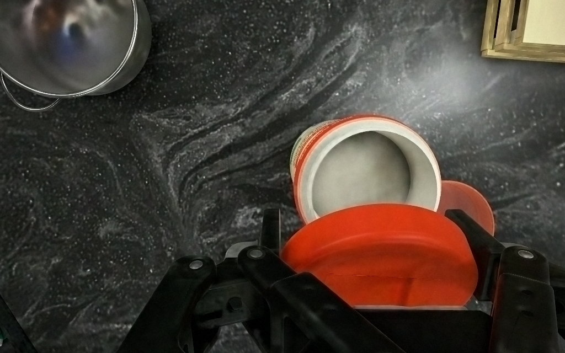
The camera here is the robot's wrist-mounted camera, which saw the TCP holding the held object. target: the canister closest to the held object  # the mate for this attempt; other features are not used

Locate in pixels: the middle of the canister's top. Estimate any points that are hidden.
(374, 193)

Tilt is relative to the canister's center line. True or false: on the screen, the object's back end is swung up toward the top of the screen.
False

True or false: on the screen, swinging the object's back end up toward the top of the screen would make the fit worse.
False

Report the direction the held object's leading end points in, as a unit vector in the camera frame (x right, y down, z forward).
[0.01, -0.68, 0.74]

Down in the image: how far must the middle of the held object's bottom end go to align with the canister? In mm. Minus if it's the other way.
-23

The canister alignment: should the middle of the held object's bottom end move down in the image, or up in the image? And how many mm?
Up, 23 mm

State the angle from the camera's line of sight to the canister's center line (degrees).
18.2°

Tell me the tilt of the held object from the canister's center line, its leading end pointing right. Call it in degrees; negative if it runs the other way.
1.0

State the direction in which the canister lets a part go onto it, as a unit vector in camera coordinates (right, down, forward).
[-0.01, -0.13, 0.99]

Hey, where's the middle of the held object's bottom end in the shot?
(369, 265)
